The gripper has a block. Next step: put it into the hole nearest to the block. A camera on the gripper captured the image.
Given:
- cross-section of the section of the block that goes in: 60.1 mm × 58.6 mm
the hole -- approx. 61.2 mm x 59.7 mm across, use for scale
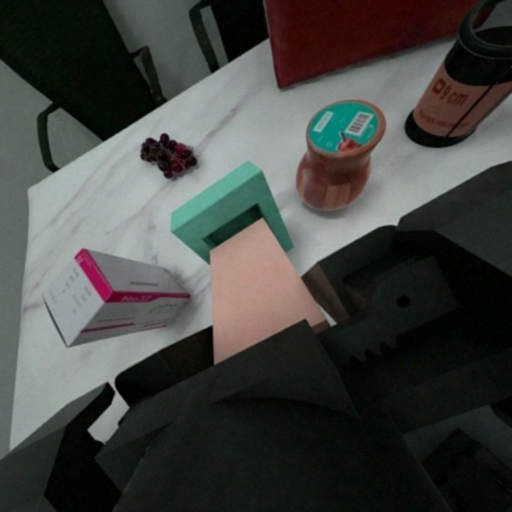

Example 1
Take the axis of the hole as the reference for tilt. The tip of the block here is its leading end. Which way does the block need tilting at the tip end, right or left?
Left

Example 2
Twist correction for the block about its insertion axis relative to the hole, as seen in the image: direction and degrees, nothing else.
clockwise 2°

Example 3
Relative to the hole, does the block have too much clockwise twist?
No.

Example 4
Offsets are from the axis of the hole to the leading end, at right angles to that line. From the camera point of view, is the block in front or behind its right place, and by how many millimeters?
Behind, 11.7 mm

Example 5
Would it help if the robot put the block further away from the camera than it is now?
No

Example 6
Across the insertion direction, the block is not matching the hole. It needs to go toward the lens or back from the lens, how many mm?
Toward the lens, 11.7 mm.

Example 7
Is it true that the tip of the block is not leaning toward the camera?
Yes

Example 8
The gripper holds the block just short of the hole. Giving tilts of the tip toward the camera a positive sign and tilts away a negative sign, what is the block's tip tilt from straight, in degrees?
-5°

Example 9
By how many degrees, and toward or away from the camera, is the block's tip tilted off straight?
5 degrees, away from the camera.
